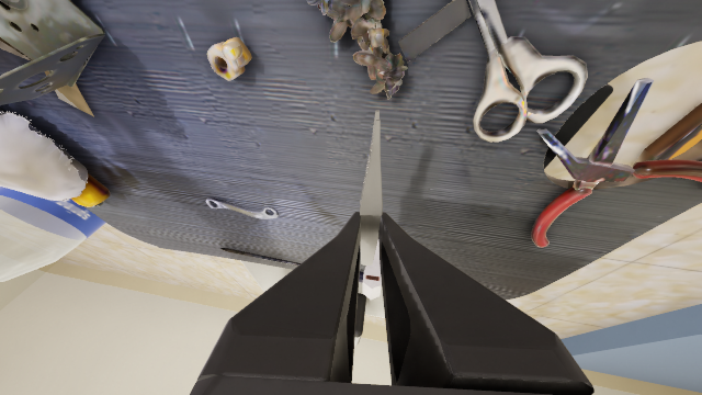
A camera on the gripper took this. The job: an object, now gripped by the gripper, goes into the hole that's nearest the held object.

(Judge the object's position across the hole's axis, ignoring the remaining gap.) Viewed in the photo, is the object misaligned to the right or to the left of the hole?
Left
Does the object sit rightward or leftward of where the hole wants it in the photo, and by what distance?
Leftward, 5.1 mm
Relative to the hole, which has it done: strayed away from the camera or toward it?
toward
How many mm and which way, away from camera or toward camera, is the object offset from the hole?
3.0 mm toward the camera.
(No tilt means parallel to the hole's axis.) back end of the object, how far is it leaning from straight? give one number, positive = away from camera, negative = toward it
-5°
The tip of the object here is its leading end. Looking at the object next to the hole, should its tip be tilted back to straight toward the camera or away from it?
Its tip should be tilted back toward the camera.
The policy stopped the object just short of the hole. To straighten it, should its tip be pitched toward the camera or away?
Its tip should be pitched toward the camera.
